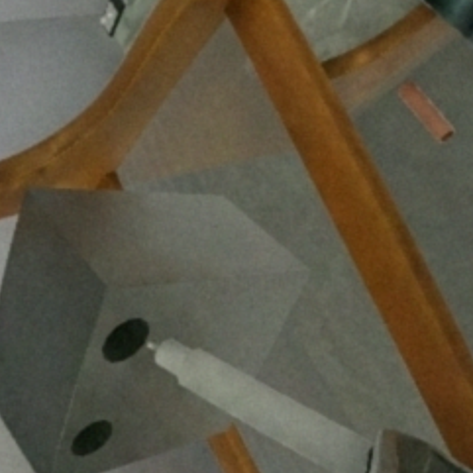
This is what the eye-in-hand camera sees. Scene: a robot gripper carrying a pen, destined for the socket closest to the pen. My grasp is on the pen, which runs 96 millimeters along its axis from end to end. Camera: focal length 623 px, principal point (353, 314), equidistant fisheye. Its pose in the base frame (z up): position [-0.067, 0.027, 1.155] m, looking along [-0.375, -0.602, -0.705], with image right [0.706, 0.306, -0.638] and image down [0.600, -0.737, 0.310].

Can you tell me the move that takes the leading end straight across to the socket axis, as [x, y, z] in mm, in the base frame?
[0.0, 1.3, 5.7]

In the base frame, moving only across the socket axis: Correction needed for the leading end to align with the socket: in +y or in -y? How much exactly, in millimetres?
+y, 1.3 mm

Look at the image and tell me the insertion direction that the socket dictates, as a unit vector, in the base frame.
[-1.00, 0.00, 0.00]

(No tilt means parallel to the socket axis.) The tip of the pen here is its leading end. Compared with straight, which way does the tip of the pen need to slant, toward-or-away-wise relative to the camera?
Toward the camera

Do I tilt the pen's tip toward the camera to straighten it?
Yes.

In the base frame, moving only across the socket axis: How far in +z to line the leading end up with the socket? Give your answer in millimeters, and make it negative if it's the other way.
5.7

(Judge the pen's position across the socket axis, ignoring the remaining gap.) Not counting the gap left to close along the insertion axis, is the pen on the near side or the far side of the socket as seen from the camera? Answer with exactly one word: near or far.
far

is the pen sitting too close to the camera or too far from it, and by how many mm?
too far from the camera, 4.1 mm

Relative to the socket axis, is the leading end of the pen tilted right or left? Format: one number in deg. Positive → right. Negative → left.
-15

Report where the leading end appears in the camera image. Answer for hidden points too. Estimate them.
(148, 341)

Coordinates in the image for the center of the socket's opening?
(126, 340)

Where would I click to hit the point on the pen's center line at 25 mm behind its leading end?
(226, 387)

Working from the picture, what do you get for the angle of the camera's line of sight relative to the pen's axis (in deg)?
56 degrees

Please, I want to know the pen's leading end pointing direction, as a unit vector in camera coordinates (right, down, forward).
[-0.86, -0.40, 0.32]

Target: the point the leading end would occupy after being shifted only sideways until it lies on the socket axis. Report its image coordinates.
(130, 345)

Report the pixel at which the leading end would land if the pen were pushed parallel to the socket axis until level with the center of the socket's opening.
(144, 337)

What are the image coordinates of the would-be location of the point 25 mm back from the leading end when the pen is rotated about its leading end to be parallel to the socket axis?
(209, 409)
